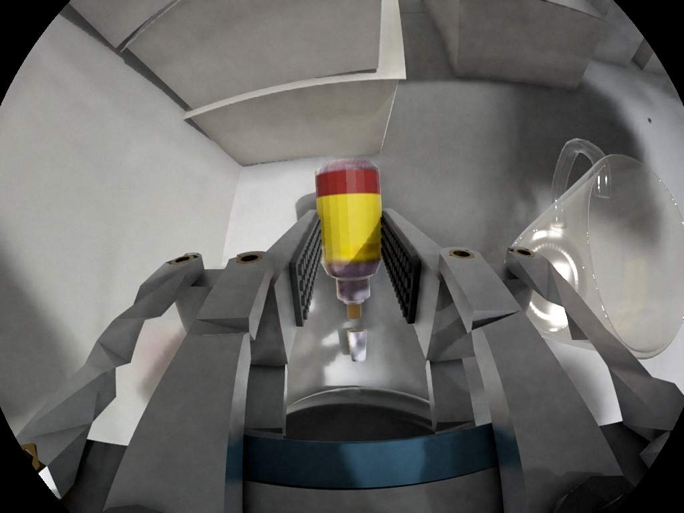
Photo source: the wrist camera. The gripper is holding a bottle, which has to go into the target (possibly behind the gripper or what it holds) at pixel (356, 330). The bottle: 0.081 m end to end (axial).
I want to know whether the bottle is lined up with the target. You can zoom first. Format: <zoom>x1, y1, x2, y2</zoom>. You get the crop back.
<zoom>300, 250, 400, 350</zoom>
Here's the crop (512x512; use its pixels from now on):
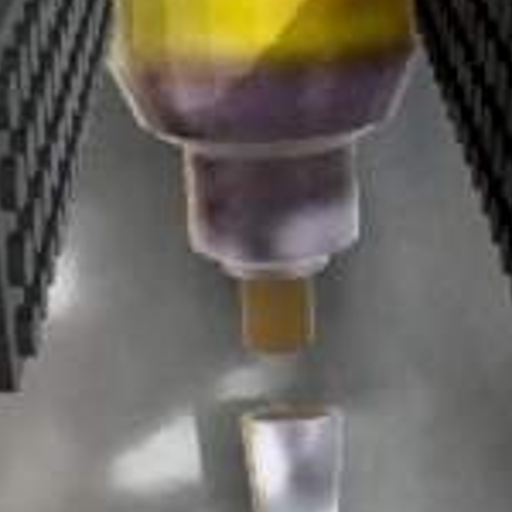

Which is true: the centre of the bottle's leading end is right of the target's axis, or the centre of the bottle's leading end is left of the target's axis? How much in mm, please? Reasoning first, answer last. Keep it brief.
Leading end at x=279, y=340, target at x=291, y=414
Gap along the axis ≈ 7.6 mm
Pushed straight in, it lands at x=282, y=411
Its miss has a component of 8.5 px left
Scale that way ≈ 9.46 px/mm
Offset = 8.5 / 9.46 = 0.9 mm
So: Left, 0.9 mm

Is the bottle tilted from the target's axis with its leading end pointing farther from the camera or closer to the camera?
Farther
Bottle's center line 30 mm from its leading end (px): x=266, y=63
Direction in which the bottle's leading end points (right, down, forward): [0.05, 0.99, 0.15]
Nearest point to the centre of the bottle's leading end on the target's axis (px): x=287, y=342
